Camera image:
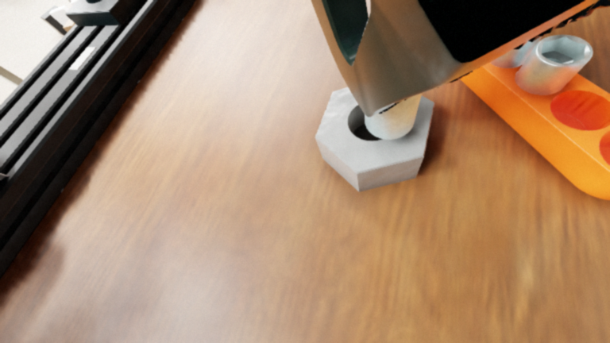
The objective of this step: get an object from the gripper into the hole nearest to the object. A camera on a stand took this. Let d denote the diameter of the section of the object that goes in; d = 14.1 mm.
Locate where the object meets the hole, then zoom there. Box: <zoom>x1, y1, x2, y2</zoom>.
<zoom>350, 60, 510, 220</zoom>
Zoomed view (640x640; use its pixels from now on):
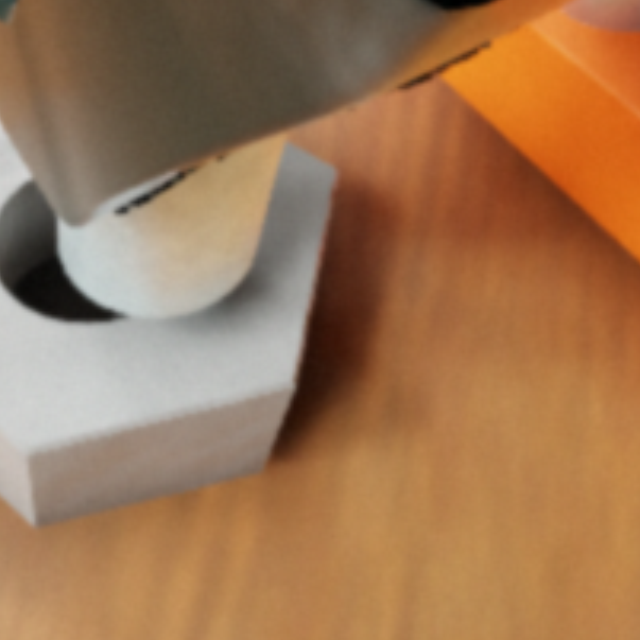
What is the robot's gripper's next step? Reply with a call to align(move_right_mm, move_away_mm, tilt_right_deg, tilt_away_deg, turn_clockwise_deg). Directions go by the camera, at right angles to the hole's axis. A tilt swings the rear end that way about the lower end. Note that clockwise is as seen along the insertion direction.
align(-4.7, 3.8, -1, 1, 0)
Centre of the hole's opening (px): [90, 238]
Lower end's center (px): [154, 240]
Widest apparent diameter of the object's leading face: 198 px
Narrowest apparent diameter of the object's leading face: 155 px
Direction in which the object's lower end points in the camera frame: [0.22, 0.41, 0.89]
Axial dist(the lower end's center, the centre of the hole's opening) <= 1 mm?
No
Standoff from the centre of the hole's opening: 4.7 mm
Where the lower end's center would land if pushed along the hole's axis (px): [150, 277]
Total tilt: 1.4°
